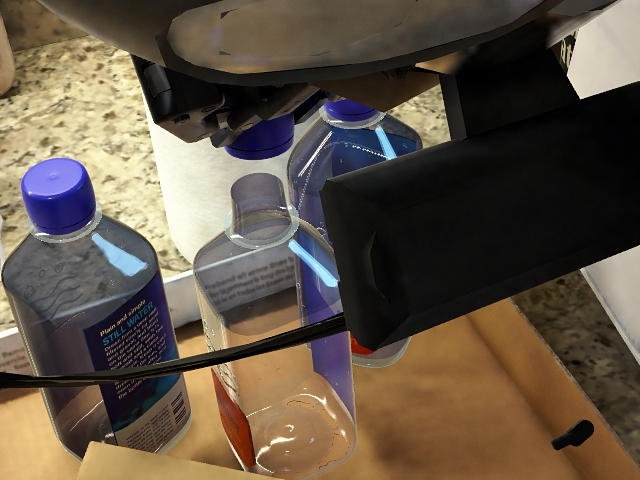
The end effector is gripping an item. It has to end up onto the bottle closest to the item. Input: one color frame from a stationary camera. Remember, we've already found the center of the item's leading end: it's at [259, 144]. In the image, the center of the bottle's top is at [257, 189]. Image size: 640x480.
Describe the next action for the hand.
Swing the item's upper end 11° nearer to the camera, pivoting on its bottom. Move the item 3.2 mm to the left. Then guide it straight on.
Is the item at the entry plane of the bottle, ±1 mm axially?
no
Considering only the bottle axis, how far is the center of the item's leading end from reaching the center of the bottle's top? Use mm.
24.7 mm
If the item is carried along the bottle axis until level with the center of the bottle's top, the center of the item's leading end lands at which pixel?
[264, 189]
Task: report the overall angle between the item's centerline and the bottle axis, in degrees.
11°
